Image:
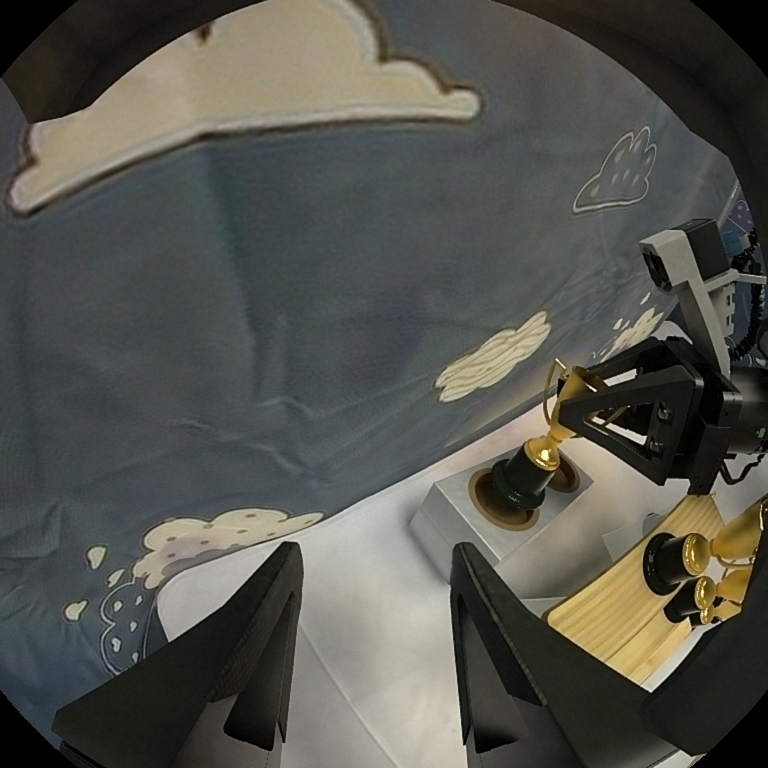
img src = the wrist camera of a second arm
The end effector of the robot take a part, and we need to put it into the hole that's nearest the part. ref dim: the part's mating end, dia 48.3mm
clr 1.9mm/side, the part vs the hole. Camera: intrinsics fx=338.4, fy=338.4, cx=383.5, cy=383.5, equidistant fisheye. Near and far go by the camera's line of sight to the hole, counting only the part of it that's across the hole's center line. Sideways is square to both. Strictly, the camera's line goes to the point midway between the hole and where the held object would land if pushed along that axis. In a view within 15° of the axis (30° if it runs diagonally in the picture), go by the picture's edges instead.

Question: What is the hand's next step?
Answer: Tilt the part's rear end 2 deg to the left, pivoting on its leading end. Move the part 2 mm to the left and 4 mm toward the viewer. Then guide it straight in.
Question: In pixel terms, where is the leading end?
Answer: [518, 483]
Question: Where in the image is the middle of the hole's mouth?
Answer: [505, 497]
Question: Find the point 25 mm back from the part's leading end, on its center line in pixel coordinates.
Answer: [536, 461]
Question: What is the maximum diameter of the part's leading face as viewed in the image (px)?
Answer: 63 px
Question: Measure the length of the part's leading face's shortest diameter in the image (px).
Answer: 38 px
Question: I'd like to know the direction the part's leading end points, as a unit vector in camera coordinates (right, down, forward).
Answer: [-0.29, 0.80, 0.53]
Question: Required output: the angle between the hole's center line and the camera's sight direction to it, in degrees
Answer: 51 deg
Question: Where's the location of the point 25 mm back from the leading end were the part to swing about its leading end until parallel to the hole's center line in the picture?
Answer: [535, 460]
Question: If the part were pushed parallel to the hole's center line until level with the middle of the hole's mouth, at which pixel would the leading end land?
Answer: [509, 496]
